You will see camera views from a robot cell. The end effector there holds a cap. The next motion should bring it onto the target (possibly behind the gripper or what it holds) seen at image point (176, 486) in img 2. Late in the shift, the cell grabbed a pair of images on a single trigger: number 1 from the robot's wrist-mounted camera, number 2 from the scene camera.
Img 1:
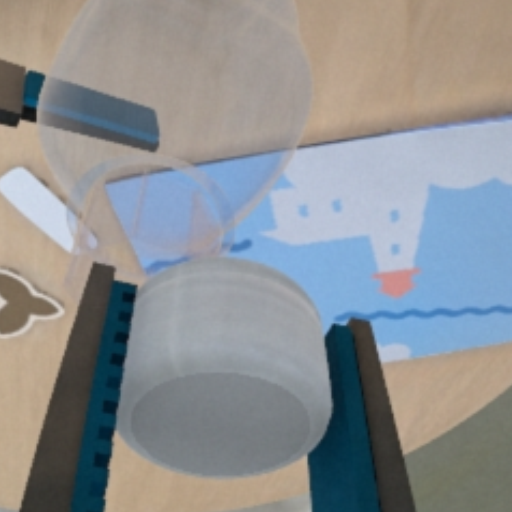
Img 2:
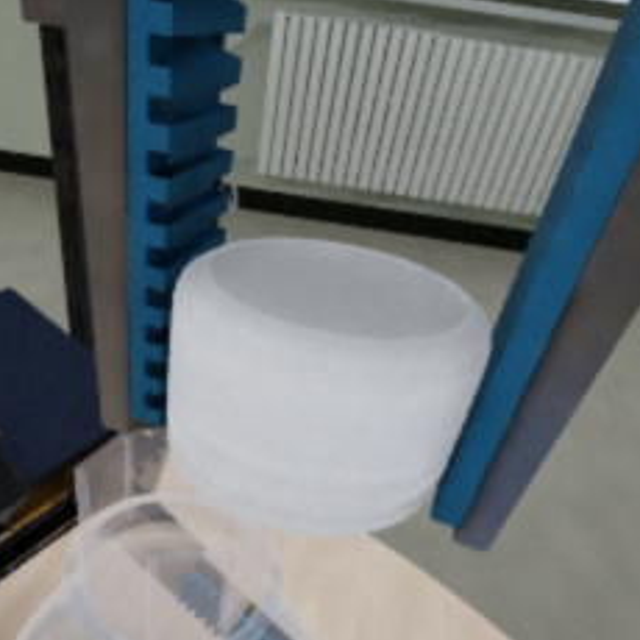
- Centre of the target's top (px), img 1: (138, 290)
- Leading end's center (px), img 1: (222, 324)
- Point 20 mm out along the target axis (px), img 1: (124, 382)
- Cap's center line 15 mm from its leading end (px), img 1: (220, 393)
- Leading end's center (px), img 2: (298, 457)
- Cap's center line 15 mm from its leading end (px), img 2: (323, 344)
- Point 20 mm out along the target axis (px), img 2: (182, 352)
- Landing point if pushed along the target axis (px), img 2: (289, 501)
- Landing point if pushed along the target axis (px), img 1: (223, 291)
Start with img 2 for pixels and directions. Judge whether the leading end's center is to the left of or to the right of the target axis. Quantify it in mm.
15 mm right
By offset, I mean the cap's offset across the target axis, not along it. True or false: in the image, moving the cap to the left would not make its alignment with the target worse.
True
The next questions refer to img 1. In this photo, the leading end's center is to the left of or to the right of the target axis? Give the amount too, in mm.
15 mm right
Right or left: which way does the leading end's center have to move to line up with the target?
Left
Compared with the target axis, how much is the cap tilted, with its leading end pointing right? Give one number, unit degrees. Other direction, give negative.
0
